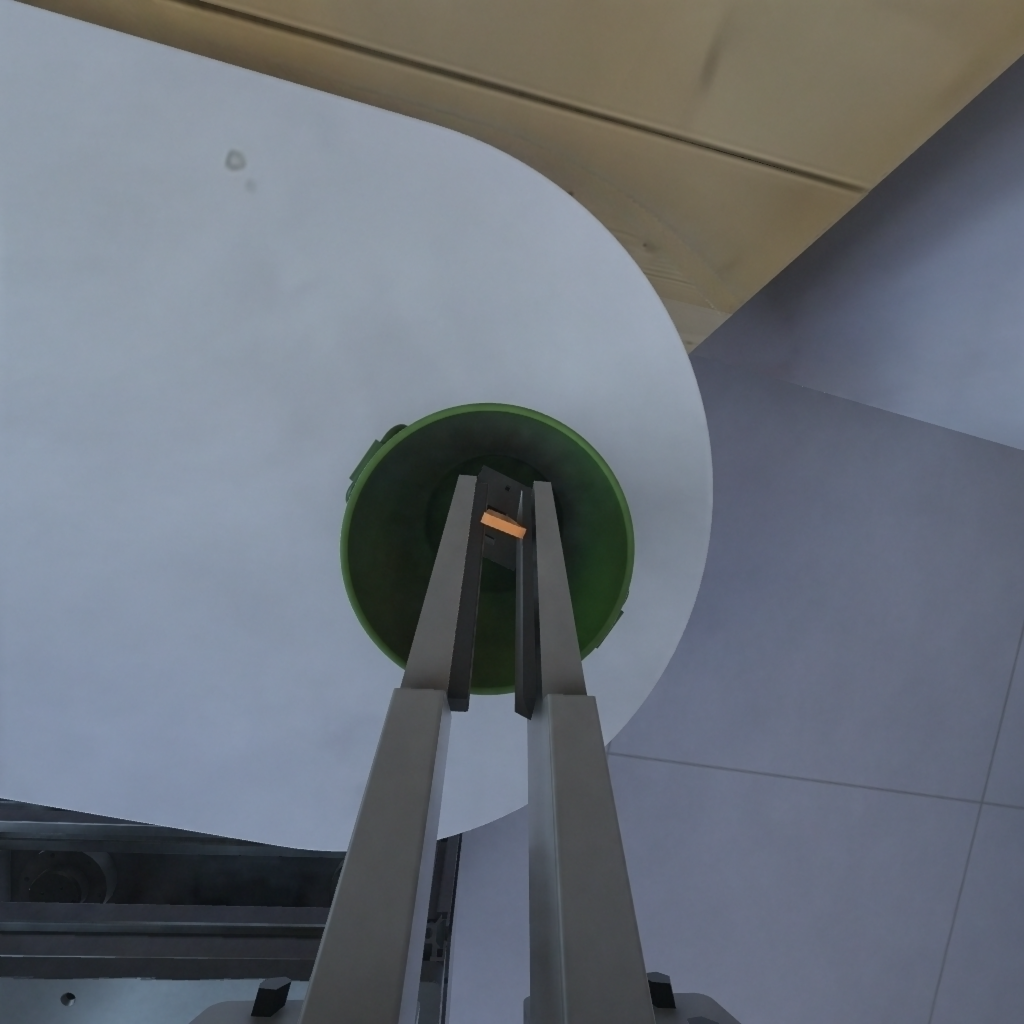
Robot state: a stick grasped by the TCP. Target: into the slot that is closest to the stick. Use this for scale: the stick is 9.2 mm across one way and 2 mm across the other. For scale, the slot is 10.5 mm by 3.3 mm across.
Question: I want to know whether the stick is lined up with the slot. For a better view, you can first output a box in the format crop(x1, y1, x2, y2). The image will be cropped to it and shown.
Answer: crop(450, 460, 550, 560)
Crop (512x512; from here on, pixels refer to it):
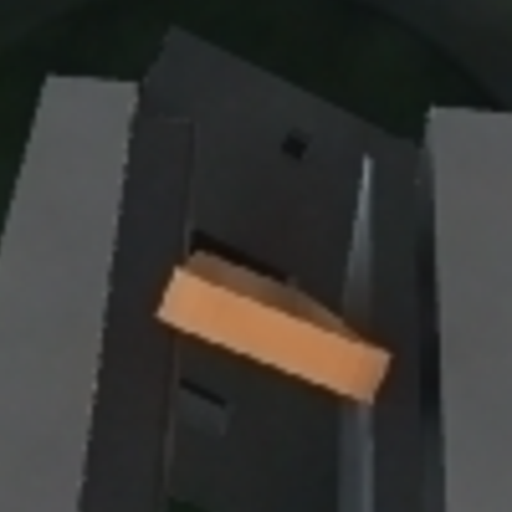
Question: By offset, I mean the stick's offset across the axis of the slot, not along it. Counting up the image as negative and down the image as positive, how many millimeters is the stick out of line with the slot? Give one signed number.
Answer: +1 mm
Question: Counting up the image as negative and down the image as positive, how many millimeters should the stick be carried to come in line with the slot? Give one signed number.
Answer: -1 mm
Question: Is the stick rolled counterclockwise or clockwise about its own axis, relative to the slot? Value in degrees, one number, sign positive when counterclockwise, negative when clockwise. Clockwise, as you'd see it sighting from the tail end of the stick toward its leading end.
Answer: +4
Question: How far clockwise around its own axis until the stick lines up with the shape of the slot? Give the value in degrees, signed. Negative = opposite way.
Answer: +4
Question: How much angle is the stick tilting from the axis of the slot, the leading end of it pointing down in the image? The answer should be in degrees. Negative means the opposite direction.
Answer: +2
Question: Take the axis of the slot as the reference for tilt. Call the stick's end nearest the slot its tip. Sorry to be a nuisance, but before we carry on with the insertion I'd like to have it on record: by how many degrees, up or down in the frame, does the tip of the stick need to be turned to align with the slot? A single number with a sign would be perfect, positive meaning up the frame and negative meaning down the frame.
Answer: +2°
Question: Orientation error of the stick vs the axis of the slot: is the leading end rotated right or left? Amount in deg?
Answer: Left, 1°
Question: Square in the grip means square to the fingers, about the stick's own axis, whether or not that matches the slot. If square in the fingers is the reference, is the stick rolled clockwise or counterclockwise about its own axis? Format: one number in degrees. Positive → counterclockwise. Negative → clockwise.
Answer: -18
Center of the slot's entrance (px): (235, 270)
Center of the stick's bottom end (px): (245, 281)
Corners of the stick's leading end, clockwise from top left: (200, 250), (299, 291), (290, 313), (191, 272)
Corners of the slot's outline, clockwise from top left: (188, 225), (299, 280), (282, 315), (171, 260)
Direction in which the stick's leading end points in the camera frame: [-0.06, -0.02, 1.00]
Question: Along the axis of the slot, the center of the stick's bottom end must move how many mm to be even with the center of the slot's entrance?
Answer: Hard to tell from nearly end-on: about 0 to 15 mm. A look from the side would settle it.
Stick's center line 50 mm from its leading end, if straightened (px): (242, 335)
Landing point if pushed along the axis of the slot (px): (245, 280)
